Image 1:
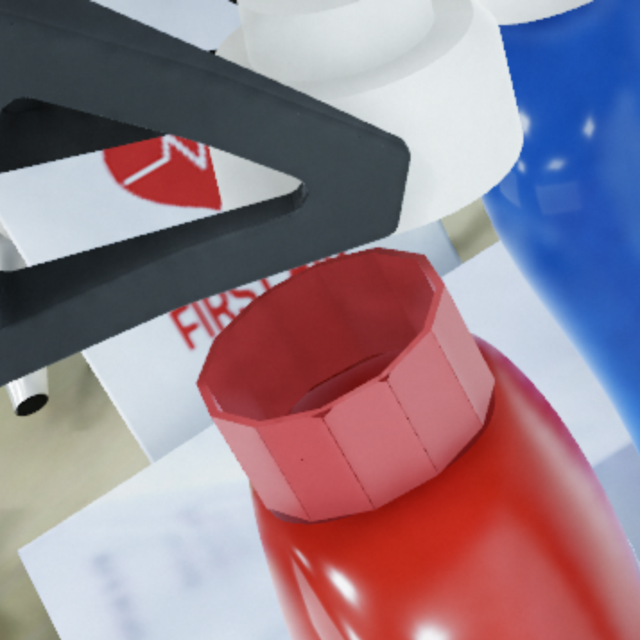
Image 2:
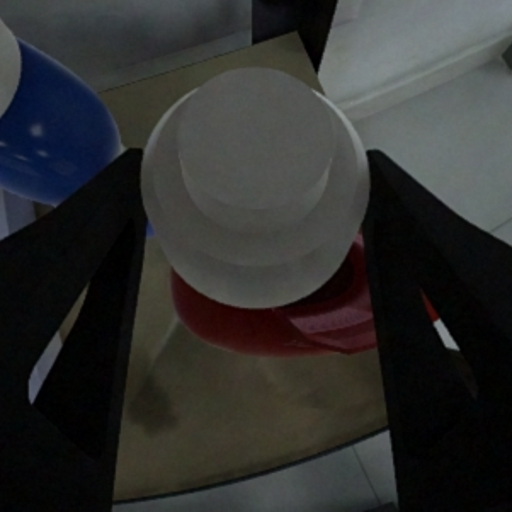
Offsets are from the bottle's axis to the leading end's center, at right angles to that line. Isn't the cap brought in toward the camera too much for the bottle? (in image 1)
No

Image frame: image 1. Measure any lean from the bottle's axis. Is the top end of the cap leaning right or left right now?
Right

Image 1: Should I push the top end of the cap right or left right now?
Left

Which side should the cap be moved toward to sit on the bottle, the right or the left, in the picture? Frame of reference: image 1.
left

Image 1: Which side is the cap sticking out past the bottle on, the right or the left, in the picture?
right

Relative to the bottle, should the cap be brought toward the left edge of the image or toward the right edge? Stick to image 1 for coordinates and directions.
It should be brought toward the left edge.
